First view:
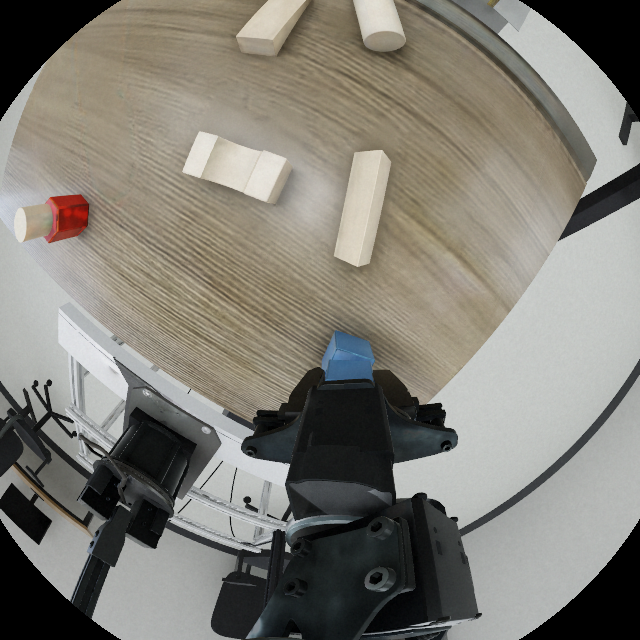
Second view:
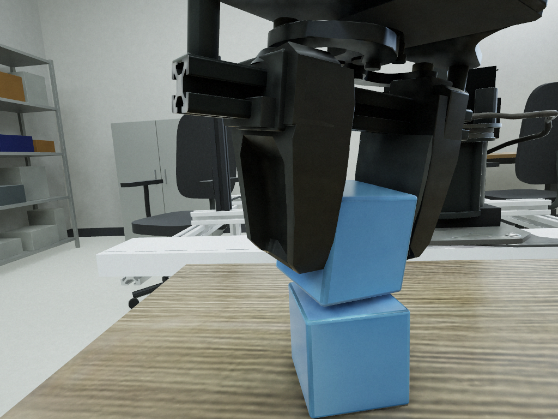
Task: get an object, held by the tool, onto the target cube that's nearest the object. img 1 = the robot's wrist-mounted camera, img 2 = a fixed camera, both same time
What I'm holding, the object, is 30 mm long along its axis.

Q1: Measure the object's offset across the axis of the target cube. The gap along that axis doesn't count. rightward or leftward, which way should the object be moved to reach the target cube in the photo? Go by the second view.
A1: rightward
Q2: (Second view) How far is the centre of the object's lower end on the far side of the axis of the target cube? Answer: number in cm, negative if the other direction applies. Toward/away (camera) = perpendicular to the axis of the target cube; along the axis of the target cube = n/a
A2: +0.2
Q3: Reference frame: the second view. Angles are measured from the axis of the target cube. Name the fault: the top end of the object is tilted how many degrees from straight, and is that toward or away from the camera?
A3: 3 degrees toward the camera
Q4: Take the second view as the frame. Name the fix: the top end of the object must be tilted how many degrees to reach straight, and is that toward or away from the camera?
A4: 3 degrees away from the camera
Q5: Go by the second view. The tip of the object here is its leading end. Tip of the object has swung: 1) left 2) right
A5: 1
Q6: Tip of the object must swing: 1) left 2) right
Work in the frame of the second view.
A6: 2
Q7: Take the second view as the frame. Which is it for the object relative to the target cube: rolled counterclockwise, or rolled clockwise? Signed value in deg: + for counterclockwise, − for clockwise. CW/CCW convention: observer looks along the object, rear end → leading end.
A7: +20
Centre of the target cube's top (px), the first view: (347, 371)
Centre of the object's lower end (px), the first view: (348, 378)
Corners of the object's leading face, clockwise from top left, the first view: (328, 358), (371, 360), (367, 396), (327, 394)
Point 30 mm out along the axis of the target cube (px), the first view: (351, 399)
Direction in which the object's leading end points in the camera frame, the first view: [0.10, -0.27, 0.96]
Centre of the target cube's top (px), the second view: (342, 294)
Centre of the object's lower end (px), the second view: (335, 279)
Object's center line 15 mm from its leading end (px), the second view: (341, 234)
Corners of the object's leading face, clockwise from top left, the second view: (274, 267), (344, 258), (402, 292), (322, 309)
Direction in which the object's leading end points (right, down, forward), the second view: [-0.08, 0.97, 0.23]
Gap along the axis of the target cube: 0.4 cm
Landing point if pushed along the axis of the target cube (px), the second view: (335, 291)
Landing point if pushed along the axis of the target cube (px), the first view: (348, 374)
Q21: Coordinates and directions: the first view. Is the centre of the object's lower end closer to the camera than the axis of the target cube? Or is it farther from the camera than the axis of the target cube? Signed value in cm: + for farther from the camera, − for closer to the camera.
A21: +0.3
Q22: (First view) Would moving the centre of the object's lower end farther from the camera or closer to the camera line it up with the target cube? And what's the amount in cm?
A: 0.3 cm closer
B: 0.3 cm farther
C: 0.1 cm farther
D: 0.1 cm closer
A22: A
